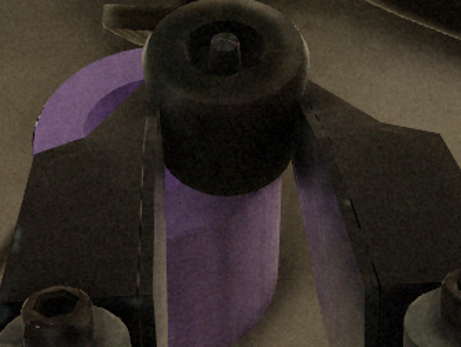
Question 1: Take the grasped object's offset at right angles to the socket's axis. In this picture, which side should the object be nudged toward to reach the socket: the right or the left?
It should be nudged toward the left.
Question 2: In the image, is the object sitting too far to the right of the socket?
Yes
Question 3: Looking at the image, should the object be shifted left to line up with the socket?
Yes
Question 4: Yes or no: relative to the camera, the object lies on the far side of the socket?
No
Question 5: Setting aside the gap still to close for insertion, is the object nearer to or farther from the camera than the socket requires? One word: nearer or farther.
nearer
